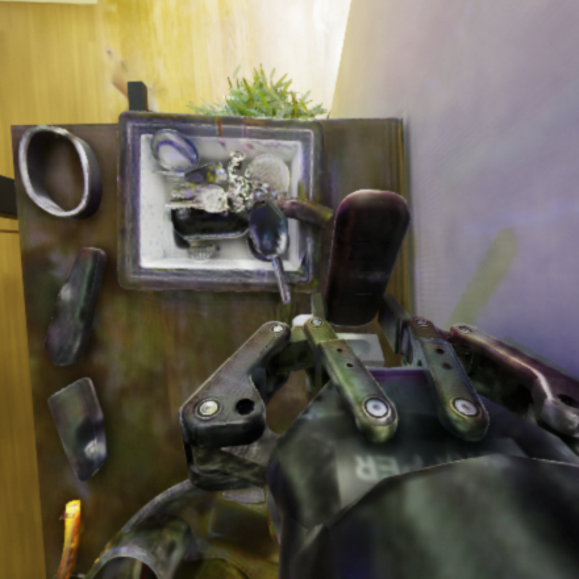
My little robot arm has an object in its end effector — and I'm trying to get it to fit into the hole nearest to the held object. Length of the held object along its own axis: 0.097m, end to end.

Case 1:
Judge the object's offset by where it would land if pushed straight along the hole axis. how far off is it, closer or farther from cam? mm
closer, 3.3 mm
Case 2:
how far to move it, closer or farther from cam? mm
farther, 3.3 mm
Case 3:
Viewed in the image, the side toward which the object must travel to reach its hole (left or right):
Right
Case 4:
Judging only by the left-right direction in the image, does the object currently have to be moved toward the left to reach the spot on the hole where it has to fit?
No
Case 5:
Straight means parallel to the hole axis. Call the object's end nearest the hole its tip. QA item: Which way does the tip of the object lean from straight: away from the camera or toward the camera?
The tip leans 8° away from the camera.
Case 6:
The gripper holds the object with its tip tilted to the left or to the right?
The tip is tilted to the left.
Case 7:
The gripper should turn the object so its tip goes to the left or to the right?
So the tip goes to the right.
